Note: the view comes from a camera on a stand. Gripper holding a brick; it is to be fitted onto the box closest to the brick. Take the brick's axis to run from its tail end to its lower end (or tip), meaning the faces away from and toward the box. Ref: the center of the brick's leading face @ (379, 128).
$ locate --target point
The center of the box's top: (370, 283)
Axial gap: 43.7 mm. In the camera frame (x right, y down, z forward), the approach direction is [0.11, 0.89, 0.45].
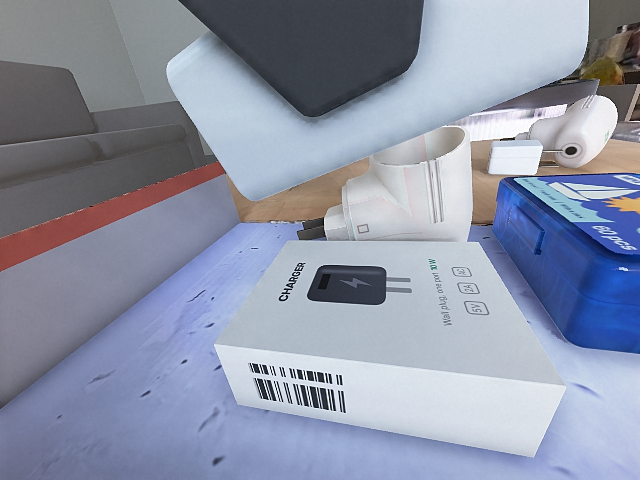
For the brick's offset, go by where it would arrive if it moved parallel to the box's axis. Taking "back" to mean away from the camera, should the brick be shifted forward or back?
back
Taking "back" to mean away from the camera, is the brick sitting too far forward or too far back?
too far forward
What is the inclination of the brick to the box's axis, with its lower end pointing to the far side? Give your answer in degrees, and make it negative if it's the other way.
7.0
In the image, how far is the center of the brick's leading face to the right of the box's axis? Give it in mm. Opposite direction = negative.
2.9
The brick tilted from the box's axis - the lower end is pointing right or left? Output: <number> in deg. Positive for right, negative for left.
18.5
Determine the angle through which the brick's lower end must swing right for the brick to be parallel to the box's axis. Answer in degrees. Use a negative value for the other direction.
-18.5
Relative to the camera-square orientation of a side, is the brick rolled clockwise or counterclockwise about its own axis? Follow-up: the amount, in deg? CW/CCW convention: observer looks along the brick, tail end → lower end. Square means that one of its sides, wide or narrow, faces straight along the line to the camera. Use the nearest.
Clockwise, 4.2°
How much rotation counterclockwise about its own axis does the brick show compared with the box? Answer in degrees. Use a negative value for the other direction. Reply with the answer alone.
0.5
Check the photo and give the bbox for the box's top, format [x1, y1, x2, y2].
[211, 239, 571, 389]
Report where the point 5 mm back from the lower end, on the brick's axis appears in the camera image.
(371, 103)
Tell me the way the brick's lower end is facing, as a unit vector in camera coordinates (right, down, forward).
[0.43, 0.78, 0.46]
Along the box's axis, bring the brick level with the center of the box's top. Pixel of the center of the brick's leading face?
(381, 298)
